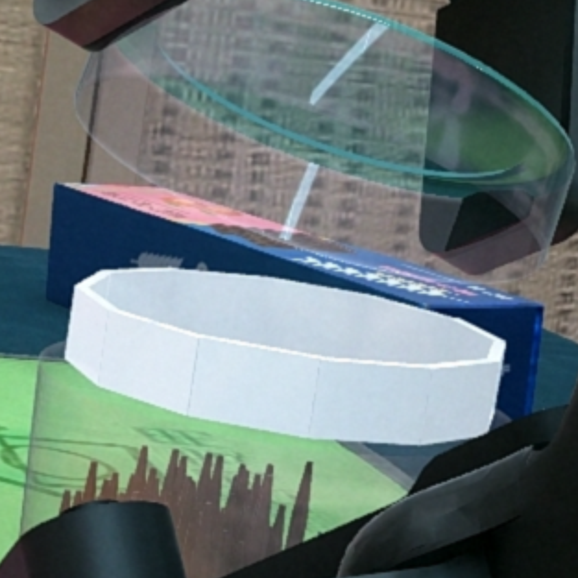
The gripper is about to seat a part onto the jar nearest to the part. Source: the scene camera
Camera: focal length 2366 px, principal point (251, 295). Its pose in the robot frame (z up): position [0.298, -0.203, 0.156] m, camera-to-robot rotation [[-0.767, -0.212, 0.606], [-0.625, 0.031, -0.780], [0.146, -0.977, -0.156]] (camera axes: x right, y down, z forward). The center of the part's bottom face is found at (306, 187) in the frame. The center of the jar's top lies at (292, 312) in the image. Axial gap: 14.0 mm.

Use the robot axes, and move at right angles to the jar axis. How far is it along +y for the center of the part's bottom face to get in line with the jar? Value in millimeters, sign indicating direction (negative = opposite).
-0.4

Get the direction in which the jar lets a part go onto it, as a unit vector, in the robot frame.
[0.00, 0.00, -1.00]

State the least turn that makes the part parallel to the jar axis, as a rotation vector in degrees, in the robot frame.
[-24, -5, 0]

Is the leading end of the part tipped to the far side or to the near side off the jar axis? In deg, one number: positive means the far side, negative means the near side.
-22

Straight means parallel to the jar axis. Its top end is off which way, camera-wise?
Away from the camera.

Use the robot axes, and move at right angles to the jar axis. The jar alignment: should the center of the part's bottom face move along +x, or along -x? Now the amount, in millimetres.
0.5 mm -x

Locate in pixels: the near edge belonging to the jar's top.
(287, 350)

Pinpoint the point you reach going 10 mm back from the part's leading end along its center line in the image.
(334, 105)

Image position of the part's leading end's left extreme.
(72, 108)

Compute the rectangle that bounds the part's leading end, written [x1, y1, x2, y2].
[71, 76, 545, 285]

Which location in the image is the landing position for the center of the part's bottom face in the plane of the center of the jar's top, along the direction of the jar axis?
(287, 312)
